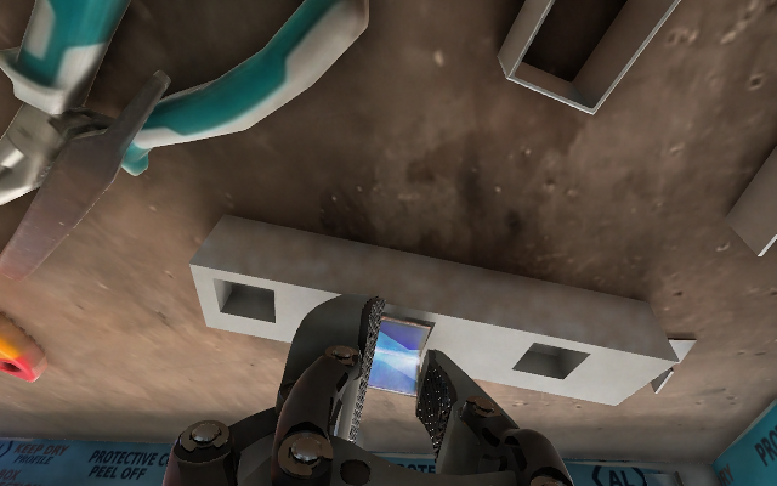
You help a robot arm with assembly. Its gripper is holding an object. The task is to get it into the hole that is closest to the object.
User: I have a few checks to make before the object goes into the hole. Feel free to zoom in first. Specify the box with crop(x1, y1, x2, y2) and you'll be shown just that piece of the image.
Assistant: crop(310, 260, 460, 410)
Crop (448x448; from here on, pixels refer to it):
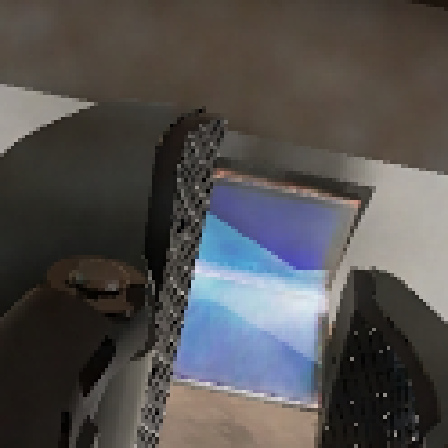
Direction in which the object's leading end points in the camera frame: [0.08, -0.48, 0.87]
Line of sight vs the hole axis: 56°
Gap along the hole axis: 2.6 mm
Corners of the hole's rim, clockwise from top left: [198, 152], [375, 187], [334, 276], [174, 244]
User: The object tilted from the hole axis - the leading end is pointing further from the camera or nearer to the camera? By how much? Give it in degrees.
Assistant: Further, 13°
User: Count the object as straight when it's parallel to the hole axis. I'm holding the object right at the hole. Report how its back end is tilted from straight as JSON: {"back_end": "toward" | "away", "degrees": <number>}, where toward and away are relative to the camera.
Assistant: {"back_end": "toward", "degrees": 13}
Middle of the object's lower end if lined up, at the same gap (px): [268, 233]
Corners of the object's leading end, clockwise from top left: [203, 162], [360, 195], [325, 299], [178, 269]
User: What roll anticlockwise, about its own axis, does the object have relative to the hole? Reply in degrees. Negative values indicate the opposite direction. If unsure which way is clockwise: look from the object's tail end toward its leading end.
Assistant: 1
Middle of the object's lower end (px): [266, 233]
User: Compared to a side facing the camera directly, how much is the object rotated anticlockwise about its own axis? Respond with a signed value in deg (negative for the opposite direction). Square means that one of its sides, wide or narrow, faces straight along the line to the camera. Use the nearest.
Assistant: -9
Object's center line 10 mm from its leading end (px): [262, 288]
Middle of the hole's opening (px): [270, 217]
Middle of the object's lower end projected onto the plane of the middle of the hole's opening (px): [268, 217]
